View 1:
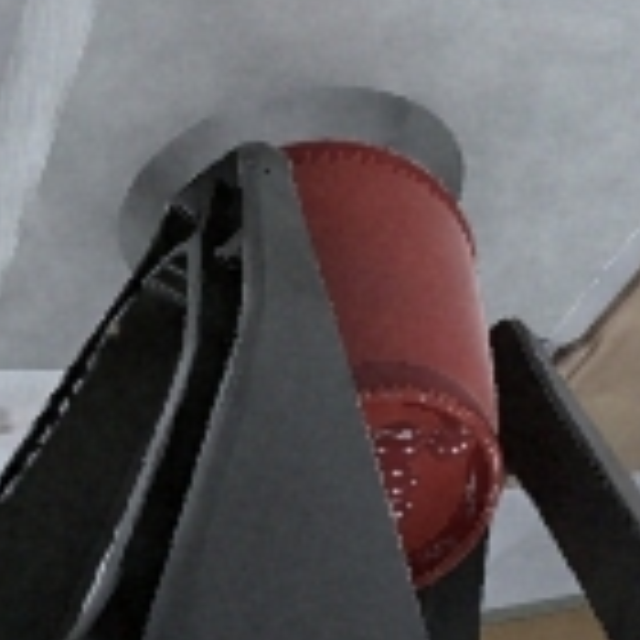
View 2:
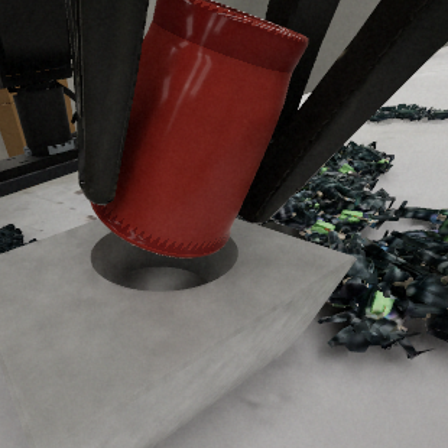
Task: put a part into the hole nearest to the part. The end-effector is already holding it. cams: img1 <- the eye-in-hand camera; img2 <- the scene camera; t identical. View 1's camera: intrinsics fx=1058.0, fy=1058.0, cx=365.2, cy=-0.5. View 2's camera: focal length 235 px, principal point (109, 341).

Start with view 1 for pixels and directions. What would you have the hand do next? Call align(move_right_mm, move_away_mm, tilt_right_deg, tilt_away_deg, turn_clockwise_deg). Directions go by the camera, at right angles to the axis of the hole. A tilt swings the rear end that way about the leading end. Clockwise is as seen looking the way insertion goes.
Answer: align(0.5, -0.7, -1, 20, 0)
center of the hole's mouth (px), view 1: (297, 212)
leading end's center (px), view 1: (311, 288)
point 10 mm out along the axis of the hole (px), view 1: (313, 280)
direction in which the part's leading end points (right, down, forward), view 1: [-0.21, -0.34, 0.92]
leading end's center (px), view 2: (160, 209)
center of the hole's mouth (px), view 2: (160, 248)
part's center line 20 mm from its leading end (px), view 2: (197, 111)
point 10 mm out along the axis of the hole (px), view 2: (162, 212)
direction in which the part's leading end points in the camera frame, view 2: [-0.19, 0.51, 0.84]
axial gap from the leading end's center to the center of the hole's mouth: 10.5 mm
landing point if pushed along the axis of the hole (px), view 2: (158, 247)
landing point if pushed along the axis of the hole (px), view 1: (294, 216)
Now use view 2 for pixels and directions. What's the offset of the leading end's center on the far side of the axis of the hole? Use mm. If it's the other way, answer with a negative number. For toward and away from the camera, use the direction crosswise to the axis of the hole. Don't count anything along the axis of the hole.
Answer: 0.7
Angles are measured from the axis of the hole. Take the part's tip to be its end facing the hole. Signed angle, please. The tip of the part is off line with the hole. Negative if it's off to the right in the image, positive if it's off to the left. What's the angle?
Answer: 19°
